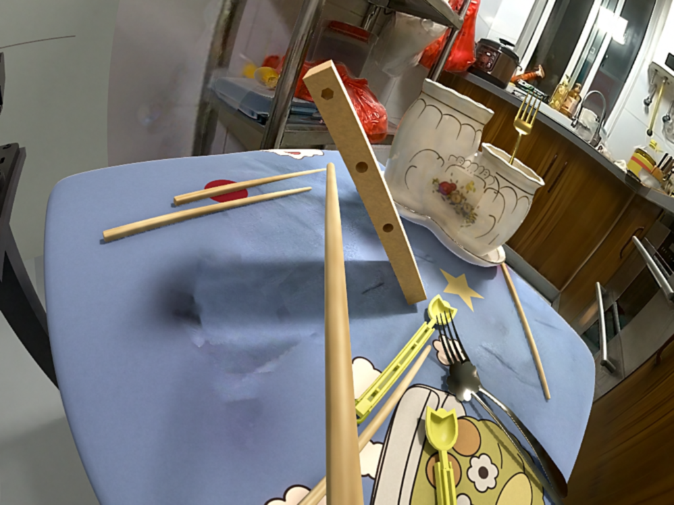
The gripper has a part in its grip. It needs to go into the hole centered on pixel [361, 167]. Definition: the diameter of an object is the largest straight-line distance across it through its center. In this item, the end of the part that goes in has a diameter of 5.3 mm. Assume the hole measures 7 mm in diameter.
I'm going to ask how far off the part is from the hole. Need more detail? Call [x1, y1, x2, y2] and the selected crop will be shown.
[250, 90, 370, 210]
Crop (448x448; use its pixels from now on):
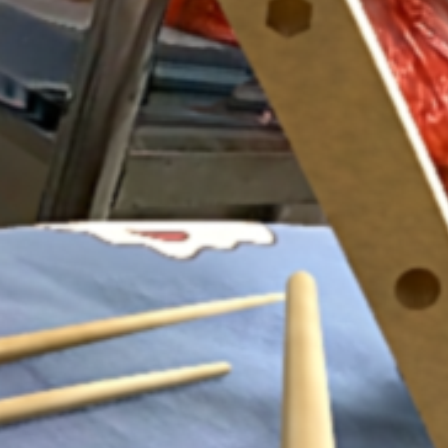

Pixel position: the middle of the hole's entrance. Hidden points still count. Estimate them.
(417, 289)

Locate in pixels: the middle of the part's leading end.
(300, 280)

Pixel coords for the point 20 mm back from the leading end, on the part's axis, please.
(303, 346)

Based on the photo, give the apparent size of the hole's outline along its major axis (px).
47

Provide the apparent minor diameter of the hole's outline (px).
42

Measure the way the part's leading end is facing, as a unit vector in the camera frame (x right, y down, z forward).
[-0.03, -0.64, 0.77]

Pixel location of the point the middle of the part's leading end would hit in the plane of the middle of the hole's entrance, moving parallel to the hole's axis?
(300, 238)

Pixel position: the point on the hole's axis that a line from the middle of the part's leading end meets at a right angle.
(427, 334)

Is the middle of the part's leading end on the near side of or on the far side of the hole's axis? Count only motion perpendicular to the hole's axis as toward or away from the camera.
near side

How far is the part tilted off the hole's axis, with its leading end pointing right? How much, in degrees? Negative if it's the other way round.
-1

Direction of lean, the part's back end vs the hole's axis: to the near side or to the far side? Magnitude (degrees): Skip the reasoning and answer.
1 degree to the far side
